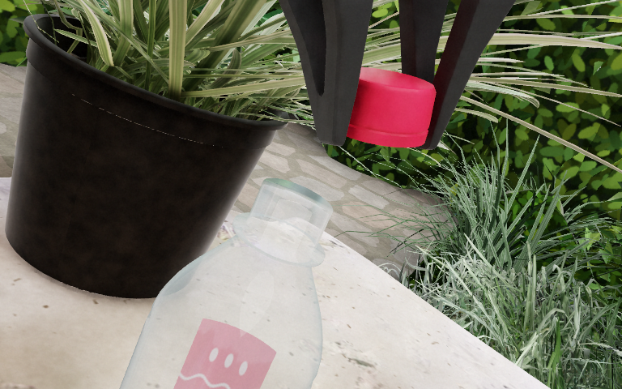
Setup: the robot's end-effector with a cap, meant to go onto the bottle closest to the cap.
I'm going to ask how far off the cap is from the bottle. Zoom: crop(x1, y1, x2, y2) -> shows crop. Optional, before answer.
crop(190, 70, 490, 370)
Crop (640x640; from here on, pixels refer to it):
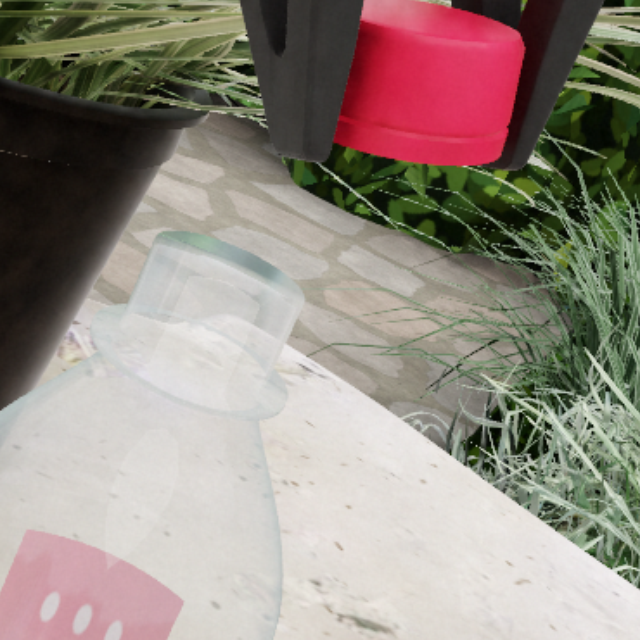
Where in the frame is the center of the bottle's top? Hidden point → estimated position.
(230, 268)
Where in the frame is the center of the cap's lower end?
(397, 132)
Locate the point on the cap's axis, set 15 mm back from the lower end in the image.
(417, 35)
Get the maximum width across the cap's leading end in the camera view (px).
211 px
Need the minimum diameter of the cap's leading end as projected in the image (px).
51 px
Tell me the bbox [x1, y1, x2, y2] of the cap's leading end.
[294, 101, 501, 166]
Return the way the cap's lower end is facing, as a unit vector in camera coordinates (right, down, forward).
[-0.16, 0.92, 0.35]
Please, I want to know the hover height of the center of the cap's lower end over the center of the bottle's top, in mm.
28.7 mm
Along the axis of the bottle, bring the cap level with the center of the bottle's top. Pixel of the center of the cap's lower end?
(321, 295)
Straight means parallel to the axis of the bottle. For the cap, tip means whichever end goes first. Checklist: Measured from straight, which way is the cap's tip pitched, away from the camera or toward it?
The tip is pitched 5° away from the camera.
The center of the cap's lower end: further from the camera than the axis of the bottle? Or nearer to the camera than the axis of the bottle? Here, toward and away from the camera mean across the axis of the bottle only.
Further
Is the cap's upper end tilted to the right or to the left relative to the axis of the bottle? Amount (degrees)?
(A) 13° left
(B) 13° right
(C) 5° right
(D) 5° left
A
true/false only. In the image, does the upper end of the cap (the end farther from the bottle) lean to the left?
true
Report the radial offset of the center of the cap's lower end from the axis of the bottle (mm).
16.2 mm
